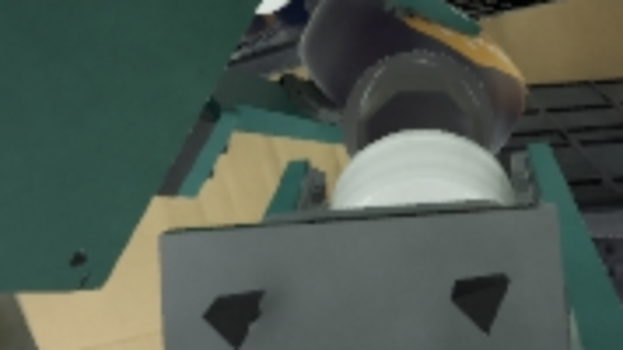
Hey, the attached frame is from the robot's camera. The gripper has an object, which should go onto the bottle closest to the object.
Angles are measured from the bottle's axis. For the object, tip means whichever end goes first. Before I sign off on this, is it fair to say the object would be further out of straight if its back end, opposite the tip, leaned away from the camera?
Yes

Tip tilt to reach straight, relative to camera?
12° away from the camera.

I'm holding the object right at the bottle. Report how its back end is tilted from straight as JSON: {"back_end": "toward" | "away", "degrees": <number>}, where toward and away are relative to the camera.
{"back_end": "away", "degrees": 12}

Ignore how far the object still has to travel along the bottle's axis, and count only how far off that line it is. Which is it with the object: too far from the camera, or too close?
Too far from the camera, 5 mm.

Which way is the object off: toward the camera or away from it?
Away from the camera, 5 mm.

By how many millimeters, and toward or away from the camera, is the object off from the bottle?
5 mm away from the camera.
